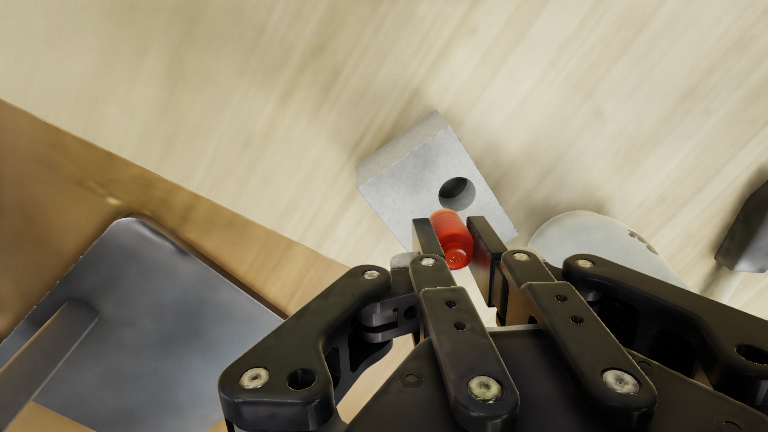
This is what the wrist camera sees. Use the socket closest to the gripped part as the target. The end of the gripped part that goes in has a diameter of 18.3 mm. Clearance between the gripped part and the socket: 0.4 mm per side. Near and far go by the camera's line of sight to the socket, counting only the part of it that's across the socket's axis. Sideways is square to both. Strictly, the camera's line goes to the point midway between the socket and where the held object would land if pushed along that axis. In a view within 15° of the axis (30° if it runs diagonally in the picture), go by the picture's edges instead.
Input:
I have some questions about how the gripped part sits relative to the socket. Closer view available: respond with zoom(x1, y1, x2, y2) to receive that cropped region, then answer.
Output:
zoom(360, 140, 500, 280)
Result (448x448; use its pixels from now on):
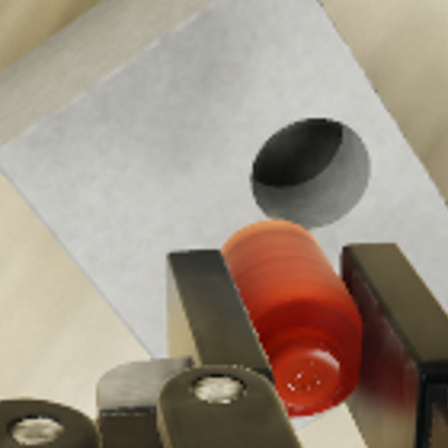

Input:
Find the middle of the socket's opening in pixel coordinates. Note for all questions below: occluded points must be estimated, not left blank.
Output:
[310, 175]

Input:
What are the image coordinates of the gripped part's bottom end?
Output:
[268, 267]

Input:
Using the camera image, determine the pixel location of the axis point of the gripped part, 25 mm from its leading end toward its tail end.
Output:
[300, 364]

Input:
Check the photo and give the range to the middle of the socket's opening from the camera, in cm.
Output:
21.0 cm

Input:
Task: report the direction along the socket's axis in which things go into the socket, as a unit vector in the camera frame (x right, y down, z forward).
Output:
[-0.08, -0.44, 0.89]

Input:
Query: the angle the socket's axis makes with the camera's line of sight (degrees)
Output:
28°

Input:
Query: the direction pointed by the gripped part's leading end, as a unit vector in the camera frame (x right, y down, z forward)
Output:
[-0.03, -0.47, 0.88]

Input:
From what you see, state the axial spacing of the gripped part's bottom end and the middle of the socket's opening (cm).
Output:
2.38 cm

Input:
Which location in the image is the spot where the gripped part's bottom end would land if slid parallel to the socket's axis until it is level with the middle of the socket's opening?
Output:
[237, 198]

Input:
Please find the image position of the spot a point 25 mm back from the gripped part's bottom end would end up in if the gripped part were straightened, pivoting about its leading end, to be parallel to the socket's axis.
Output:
[310, 359]

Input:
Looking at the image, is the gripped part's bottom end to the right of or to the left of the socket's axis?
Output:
Left

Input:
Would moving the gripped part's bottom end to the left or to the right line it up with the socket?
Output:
Right

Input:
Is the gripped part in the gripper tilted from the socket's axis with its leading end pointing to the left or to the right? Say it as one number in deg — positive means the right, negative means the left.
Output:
3

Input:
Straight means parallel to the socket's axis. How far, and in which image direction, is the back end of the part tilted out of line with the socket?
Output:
3° to the left

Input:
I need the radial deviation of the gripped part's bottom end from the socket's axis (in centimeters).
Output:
1.21 cm
